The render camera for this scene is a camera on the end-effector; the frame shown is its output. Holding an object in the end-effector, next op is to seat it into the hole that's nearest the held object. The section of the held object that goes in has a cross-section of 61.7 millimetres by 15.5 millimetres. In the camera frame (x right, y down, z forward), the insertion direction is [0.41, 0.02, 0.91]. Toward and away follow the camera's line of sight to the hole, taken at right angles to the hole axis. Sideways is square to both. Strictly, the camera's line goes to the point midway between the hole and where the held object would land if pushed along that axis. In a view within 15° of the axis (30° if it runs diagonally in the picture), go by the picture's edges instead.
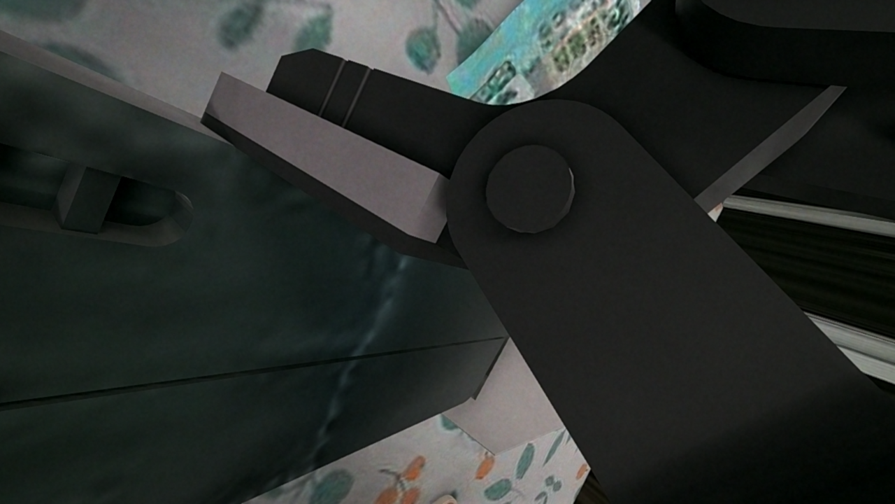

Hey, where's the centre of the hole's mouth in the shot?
(490, 325)

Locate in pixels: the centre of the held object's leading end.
(491, 326)

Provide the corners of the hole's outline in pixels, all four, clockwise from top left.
(505, 248), (546, 269), (475, 400), (440, 374)

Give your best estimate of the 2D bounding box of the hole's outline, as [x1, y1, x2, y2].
[440, 248, 546, 400]

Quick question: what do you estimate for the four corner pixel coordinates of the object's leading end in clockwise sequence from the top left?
(508, 259), (540, 277), (474, 394), (446, 371)

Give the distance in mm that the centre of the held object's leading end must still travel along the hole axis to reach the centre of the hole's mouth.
3.6 mm

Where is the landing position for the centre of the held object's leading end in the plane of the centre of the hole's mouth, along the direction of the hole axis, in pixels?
(493, 325)

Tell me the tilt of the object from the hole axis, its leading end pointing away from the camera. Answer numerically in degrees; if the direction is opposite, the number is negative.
-0.1

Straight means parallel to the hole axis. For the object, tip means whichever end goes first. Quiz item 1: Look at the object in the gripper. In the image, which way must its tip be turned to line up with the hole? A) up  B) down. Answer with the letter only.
A

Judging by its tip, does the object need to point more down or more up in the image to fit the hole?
up

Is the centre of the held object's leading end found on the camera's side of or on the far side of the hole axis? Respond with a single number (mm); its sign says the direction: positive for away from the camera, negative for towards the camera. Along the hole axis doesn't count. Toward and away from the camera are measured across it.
-1.4
